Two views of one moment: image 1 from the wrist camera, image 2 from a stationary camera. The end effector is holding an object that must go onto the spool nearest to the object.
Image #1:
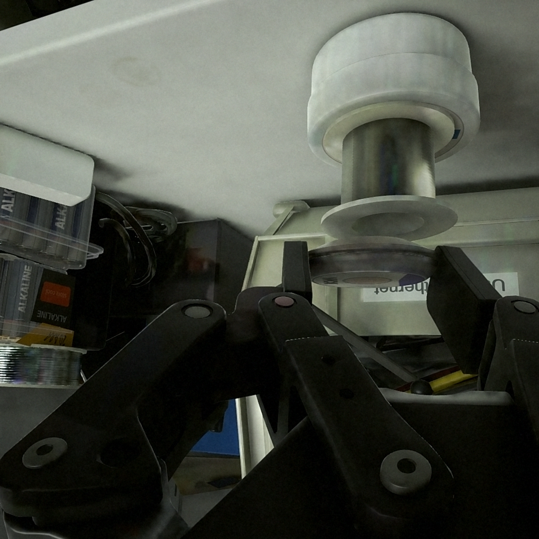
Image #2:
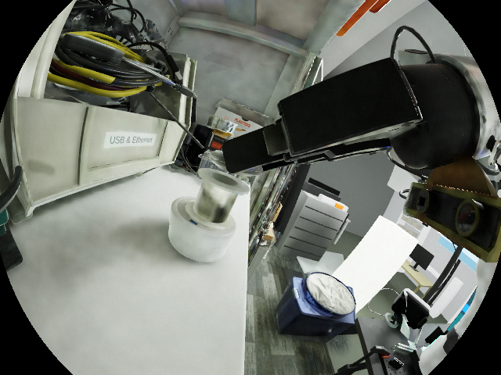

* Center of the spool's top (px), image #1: (387, 225)
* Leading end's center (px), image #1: (367, 245)
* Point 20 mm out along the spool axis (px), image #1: (388, 285)
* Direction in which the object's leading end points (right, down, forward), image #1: [0.02, -0.99, 0.17]
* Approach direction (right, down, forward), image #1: [0.04, -0.97, 0.24]
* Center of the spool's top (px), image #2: (224, 178)
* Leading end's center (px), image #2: (233, 170)
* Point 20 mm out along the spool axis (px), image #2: (233, 154)
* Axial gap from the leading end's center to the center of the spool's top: 8 mm
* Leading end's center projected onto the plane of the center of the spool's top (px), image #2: (230, 179)
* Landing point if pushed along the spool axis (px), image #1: (367, 222)
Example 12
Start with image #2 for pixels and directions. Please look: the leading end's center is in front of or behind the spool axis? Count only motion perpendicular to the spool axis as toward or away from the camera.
Behind
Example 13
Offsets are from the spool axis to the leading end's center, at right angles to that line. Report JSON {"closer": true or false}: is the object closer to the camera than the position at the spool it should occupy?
{"closer": false}
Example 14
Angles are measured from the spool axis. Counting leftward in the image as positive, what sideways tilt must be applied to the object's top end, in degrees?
-4°
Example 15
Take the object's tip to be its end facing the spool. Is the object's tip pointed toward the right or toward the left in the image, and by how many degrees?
Toward the right, 4°
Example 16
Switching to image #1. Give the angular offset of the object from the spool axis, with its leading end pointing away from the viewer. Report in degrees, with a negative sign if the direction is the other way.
-4
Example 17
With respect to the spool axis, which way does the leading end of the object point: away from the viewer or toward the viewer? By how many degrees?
4° toward
